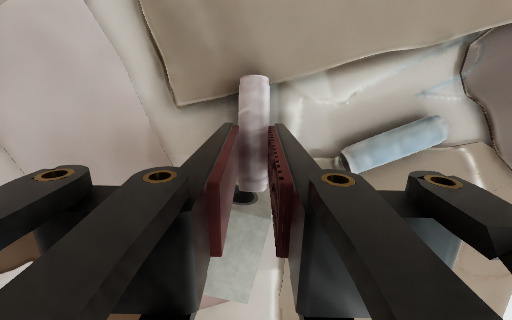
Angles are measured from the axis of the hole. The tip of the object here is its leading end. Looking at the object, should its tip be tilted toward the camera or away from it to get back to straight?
away

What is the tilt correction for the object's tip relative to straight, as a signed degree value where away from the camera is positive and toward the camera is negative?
+17°

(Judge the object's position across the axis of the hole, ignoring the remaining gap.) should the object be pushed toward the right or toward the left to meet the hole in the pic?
toward the left

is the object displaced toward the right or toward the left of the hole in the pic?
toward the right

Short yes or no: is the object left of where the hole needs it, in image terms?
No

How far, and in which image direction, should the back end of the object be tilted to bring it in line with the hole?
12° to the right

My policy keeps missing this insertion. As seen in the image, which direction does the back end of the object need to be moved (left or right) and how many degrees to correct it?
Right, 12 degrees

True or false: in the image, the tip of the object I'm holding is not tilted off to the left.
True
